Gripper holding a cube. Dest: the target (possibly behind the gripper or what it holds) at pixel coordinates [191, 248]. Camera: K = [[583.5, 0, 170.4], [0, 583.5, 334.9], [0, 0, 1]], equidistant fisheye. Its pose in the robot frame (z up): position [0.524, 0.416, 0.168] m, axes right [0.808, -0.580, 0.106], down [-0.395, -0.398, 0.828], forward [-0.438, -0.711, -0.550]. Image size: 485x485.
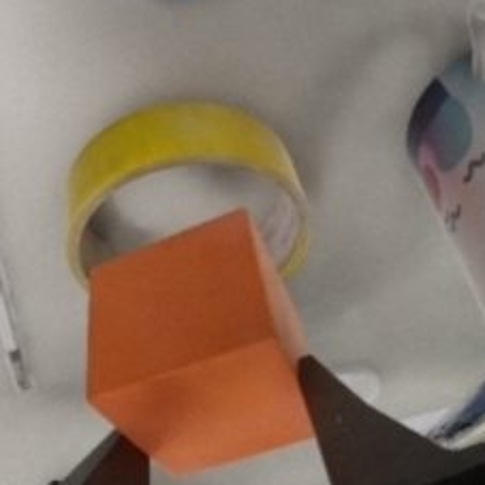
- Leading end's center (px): [199, 291]
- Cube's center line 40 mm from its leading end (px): [214, 397]
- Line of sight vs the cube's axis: 47 degrees
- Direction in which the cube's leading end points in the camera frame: [-0.07, -0.77, 0.63]
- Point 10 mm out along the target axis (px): [195, 270]
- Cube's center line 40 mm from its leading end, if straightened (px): [218, 403]
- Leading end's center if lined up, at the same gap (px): [201, 308]
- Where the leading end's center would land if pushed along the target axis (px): [189, 230]

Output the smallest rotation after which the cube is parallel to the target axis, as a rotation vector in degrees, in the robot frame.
[6, -1, 0]

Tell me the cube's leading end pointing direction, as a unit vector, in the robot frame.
[-0.02, -0.10, -0.99]

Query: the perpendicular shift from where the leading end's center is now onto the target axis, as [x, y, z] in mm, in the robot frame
[-4.7, -8.3, 0.0]

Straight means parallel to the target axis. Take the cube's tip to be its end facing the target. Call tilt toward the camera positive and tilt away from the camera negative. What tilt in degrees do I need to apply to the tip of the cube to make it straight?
+6°

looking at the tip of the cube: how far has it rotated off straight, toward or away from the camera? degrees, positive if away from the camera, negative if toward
+6°

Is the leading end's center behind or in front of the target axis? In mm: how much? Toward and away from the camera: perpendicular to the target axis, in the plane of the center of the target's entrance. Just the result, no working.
In front, 9.5 mm

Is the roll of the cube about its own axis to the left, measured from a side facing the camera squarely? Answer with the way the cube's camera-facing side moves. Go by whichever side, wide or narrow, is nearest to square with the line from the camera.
Yes

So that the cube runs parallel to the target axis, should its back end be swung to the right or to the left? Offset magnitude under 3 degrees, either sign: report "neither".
neither

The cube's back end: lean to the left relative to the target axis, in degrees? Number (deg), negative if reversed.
1
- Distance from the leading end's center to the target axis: 9.5 mm
